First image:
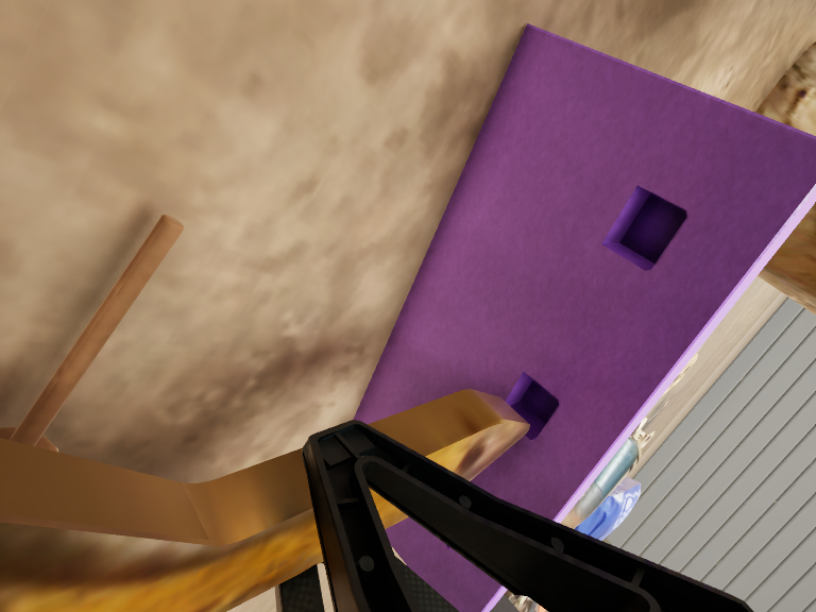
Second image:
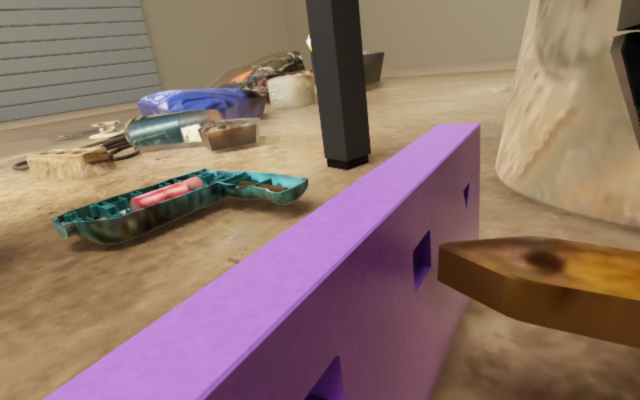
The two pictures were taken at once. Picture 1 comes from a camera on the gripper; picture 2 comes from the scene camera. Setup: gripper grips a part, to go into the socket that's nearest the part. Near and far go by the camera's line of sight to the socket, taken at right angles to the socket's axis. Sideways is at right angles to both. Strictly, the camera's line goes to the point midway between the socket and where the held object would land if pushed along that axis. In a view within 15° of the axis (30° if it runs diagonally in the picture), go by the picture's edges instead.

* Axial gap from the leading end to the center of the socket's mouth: 4.5 mm
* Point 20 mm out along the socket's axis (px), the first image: x=495, y=424
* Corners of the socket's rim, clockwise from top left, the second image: x=430, y=228, x=431, y=267, x=414, y=294, x=412, y=251
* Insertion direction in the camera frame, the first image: [0.67, -0.12, 0.74]
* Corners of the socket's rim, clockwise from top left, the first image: x=523, y=371, x=561, y=402, x=533, y=442, x=498, y=411
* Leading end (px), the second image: x=438, y=261
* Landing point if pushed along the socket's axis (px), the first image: x=522, y=410

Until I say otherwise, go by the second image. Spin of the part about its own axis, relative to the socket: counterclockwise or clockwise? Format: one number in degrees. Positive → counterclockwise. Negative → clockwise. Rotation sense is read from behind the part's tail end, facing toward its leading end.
1.3

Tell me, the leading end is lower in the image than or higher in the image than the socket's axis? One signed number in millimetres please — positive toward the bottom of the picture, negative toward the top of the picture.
-0.4
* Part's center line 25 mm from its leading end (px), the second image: x=520, y=275
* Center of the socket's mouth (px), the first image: x=528, y=407
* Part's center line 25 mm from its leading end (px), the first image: x=466, y=436

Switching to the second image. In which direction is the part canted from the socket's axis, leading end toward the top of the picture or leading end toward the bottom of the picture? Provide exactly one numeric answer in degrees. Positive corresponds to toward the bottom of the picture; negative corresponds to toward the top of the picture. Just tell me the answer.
-1.3
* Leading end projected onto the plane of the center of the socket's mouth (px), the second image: x=424, y=259

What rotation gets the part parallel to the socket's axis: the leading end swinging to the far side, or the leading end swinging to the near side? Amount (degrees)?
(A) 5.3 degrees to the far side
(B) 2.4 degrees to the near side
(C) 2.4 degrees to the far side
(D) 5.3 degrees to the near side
A

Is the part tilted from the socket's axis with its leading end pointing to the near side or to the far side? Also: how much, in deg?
5.3 degrees to the near side
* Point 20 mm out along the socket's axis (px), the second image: x=485, y=269

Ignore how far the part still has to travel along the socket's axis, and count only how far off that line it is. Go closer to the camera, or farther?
Closer.
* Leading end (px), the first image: x=515, y=413
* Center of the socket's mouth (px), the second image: x=422, y=260

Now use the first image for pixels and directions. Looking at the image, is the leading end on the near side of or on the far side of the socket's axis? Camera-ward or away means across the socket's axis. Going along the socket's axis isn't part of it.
Far side

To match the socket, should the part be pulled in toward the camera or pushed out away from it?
Pulled in
